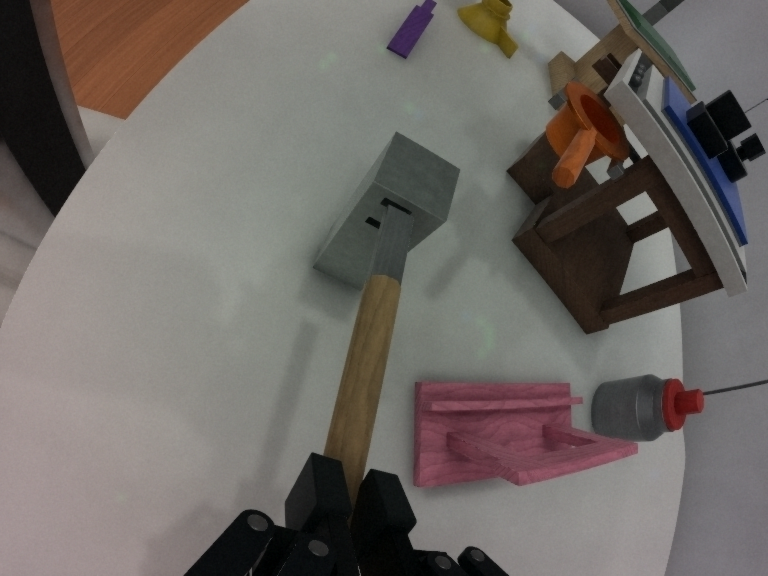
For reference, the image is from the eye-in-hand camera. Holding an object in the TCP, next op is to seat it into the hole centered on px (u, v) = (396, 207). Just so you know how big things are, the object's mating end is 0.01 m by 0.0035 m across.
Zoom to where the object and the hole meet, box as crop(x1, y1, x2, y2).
crop(330, 140, 510, 320)
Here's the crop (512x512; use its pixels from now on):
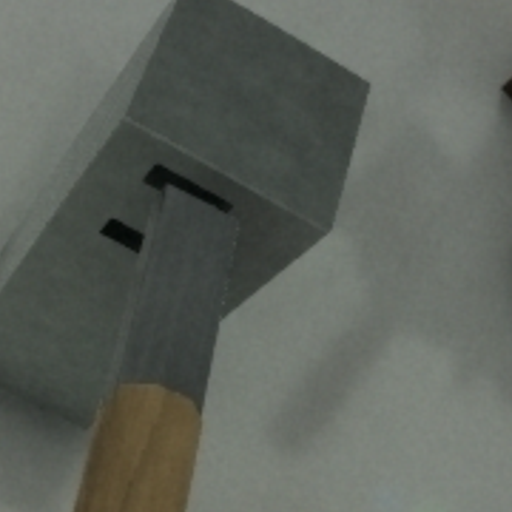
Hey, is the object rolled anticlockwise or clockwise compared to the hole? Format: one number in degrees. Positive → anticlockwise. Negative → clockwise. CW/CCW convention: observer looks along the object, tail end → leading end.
-3
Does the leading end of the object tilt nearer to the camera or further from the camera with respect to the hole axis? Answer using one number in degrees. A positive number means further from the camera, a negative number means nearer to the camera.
5
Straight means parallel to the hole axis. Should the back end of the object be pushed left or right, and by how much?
Left, 6°
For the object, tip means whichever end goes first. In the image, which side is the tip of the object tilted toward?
Left
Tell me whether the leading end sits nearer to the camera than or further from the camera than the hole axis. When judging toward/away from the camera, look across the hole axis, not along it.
nearer
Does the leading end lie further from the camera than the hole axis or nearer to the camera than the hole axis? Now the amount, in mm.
nearer, 7.2 mm
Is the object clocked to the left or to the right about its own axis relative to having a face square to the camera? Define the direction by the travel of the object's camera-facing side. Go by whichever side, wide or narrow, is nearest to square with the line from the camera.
right
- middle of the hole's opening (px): (187, 193)
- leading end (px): (197, 207)
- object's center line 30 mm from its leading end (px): (148, 425)
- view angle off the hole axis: 53°
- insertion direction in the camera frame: [0.30, -0.86, 0.42]
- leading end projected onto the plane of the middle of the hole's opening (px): (212, 164)
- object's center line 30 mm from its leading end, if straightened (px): (117, 427)
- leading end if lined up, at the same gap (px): (172, 235)
